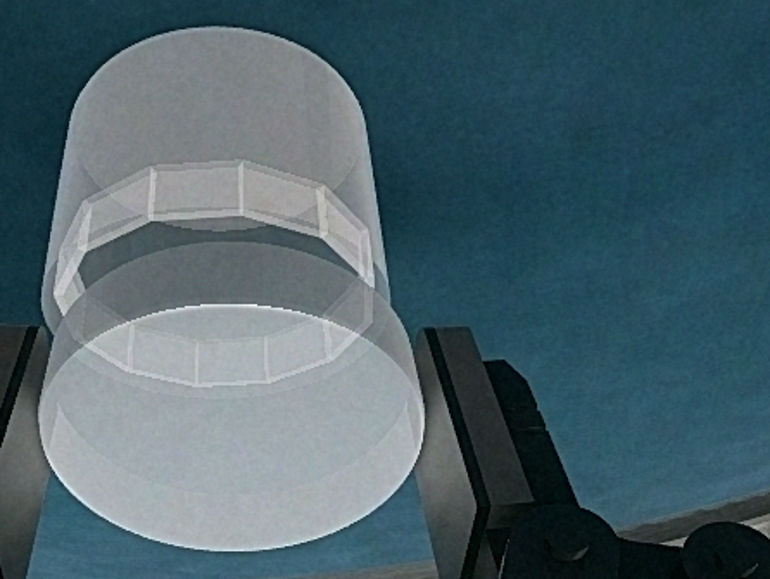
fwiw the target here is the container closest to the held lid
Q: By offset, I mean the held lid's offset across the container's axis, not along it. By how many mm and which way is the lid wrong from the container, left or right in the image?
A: 2.4 mm right

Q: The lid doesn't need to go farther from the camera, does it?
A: No, it doesn't.

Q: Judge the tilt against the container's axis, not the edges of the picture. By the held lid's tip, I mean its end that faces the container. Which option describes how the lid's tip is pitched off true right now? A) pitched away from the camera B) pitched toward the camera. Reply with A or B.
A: A
